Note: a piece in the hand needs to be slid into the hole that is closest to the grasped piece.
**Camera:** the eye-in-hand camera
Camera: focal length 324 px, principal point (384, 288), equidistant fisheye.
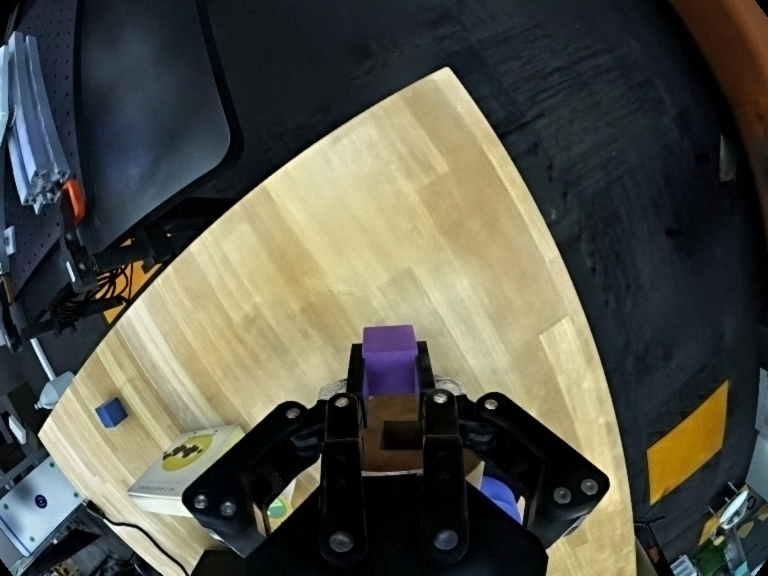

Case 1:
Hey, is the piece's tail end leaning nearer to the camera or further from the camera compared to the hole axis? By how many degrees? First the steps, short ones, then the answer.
If it were straight, the piece would be seen about 61° from end-on
It's seen about 52° from end-on
Its tail end leans 61 - 52 = 9° nearer to the camera, so its leading end points further from the camera
Answer: 9° nearer
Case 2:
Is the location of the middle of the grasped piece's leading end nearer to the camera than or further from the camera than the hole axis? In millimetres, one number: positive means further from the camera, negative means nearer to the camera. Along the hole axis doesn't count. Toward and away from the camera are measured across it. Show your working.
Leading end at (391, 379), hole at (405, 434)
Gap along the axis ≈ 35.8 mm
Pushed straight in, it lands at (393, 432)
Its miss has a component of 2.1 px further from the camera
Scale that way ≈ 1.06 px/mm
Offset = 2.1 / 1.06 = 2.0 mm
Answer: 2.0
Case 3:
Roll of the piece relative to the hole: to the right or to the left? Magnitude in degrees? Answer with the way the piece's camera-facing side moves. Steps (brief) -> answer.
Across its leading end, its midline runs from (366, 380) to (415, 377)
Matched to the hole, that would run from (366, 379) to (415, 379)
So it's rolled about 5° to the right
Answer: 5° right
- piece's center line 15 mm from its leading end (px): (389, 356)
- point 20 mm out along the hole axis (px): (405, 405)
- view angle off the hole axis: 51°
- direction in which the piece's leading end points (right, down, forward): [0.05, 0.93, 0.37]
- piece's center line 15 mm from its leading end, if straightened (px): (390, 353)
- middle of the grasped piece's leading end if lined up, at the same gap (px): (404, 380)
